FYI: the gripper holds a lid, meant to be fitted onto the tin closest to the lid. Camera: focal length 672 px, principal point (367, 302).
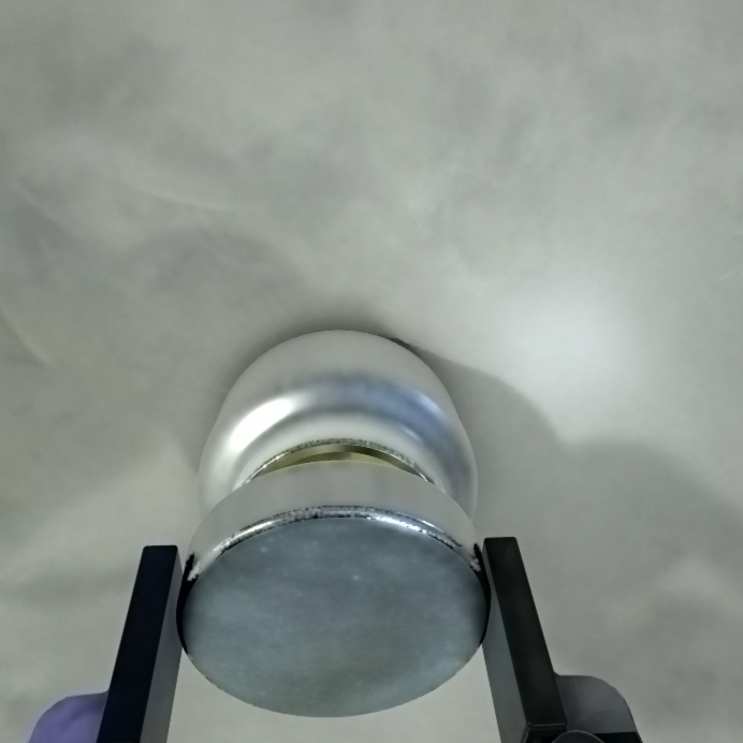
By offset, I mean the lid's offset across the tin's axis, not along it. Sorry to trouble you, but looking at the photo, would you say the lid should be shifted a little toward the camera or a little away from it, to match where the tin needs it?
away
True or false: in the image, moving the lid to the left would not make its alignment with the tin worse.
False
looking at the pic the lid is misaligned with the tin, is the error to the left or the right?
to the left
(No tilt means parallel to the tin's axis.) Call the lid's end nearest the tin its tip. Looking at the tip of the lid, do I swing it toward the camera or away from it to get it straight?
Away
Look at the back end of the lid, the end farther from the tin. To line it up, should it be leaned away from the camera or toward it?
Toward it
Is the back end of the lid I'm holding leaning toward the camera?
No.
